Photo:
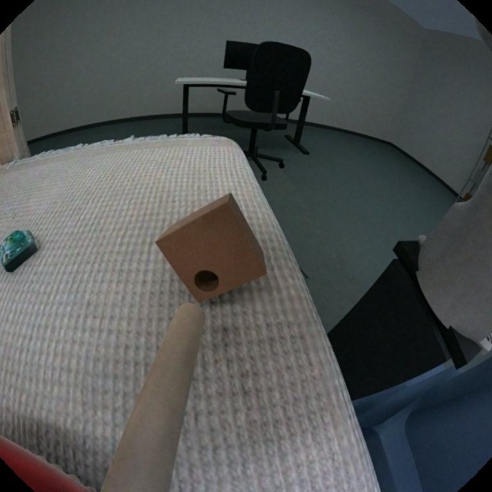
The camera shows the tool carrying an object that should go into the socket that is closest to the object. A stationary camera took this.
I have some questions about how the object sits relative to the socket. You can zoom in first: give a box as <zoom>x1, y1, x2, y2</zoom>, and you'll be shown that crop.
<zoom>80, 250, 260, 430</zoom>
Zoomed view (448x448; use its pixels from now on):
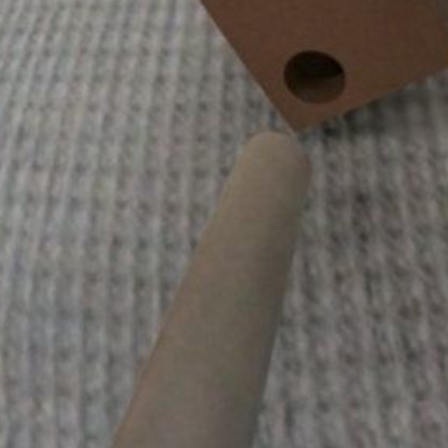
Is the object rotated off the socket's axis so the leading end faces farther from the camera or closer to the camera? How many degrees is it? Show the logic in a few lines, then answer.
If it were straight, the object would be seen about 43° from end-on
It's seen about 34° from end-on
Its tail end leans 43 - 34 = 9° closer to the camera, so its leading end points farther from the camera
Answer: 9° farther
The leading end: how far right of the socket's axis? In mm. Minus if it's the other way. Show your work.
Leading end at (278, 159), socket at (314, 78)
Gap along the axis ≈ 34.6 mm
Pushed straight in, it lands at (304, 74)
Its miss has a component of 11.1 px left
Scale that way ≈ 3.78 px/mm
Offset = 11.1 / 3.78 = 2.9 mm
Answer: -2.9
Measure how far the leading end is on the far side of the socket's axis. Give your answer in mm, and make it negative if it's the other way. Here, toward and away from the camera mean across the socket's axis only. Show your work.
Leading end at (278, 159), socket at (314, 78)
Gap along the axis ≈ 34.6 mm
Pushed straight in, it lands at (304, 74)
Its miss has a component of 1.0 px closer to the camera
Scale that way ≈ 3.14 px/mm
Offset = 1.0 / 3.14 = 0.3 mm
Answer: -0.3
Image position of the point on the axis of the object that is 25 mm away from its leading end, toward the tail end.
(253, 232)
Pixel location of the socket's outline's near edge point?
(322, 52)
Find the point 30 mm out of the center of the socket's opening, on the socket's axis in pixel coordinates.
(294, 150)
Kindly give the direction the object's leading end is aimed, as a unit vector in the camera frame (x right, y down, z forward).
[-0.03, -0.25, 0.97]
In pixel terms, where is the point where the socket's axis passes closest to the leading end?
(291, 164)
